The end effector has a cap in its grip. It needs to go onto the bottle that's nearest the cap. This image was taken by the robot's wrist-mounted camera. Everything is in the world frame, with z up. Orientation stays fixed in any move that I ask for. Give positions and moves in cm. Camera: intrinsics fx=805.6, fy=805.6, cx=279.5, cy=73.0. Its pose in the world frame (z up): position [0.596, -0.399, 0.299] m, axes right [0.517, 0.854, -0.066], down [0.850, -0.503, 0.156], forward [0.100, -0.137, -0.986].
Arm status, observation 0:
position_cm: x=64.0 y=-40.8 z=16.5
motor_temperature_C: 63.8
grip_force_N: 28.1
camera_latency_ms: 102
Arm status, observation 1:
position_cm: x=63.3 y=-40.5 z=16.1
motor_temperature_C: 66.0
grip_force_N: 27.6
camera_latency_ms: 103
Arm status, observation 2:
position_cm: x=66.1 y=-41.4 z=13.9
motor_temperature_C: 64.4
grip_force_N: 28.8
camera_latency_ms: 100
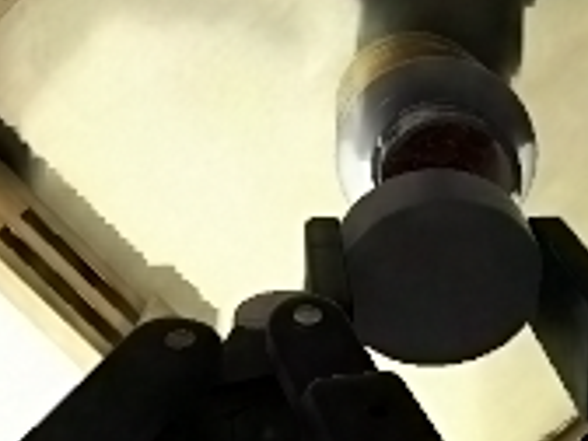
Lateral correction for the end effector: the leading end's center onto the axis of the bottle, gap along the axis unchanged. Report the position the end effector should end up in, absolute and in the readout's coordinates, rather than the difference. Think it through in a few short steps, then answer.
Now at x=66.1 y=-41.4 z=13.9
Move by x=0.2 y=0.9 z=0.0
x: 66.1 + 0.2 = 66.3
y: -41.4 + 0.9 = -40.5
z: 13.9 + 0.0 = 13.9
=> x=66.3 y=-40.5 z=13.9

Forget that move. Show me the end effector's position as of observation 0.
x=64.0 y=-40.8 z=16.5

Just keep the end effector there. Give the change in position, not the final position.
x=0.0 y=0.0 z=0.0

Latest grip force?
28.8 N
